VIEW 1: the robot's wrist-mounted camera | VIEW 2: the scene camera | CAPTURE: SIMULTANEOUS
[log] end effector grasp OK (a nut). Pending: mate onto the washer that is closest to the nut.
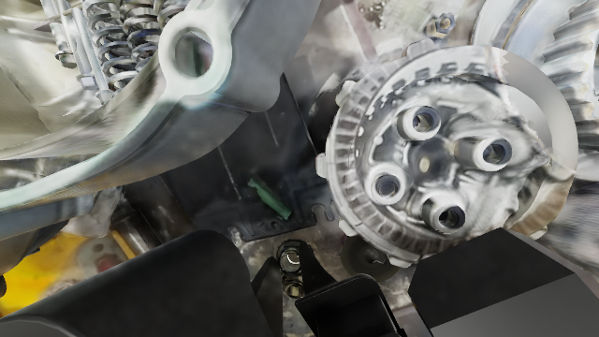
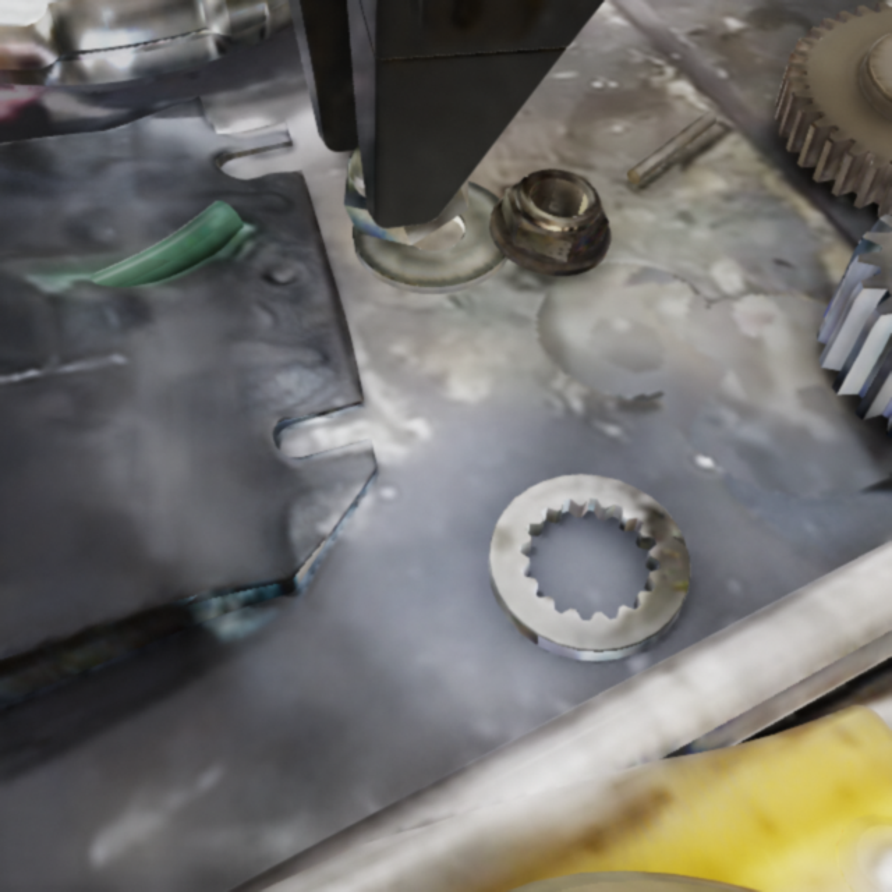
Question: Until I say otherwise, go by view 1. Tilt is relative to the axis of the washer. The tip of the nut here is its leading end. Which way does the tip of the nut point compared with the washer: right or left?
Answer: Right
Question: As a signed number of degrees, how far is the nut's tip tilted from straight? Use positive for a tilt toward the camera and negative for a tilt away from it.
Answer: -15°
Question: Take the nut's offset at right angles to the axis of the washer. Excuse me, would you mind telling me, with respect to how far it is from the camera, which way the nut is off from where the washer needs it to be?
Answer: Too near the camera
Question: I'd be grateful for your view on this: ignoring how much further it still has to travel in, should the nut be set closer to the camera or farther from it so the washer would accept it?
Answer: farther
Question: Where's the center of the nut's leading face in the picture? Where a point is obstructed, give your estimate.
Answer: [294, 258]
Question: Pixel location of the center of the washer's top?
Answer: [295, 257]
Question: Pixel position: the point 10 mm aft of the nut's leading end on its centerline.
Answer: [291, 262]
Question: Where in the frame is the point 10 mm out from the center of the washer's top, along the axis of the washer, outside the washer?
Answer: [293, 265]
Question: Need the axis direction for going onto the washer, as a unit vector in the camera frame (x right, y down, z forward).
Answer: [0.13, -0.18, 0.98]
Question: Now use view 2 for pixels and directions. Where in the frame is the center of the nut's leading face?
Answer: [413, 198]
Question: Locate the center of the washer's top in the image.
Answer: [433, 227]
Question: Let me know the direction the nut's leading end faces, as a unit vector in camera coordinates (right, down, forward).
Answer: [0.28, 0.54, 0.80]
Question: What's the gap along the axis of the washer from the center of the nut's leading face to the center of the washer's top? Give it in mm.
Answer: 6 mm
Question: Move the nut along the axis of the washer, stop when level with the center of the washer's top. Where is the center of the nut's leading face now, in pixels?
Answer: [414, 225]
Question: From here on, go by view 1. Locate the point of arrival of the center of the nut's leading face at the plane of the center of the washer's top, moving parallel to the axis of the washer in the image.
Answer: [295, 253]
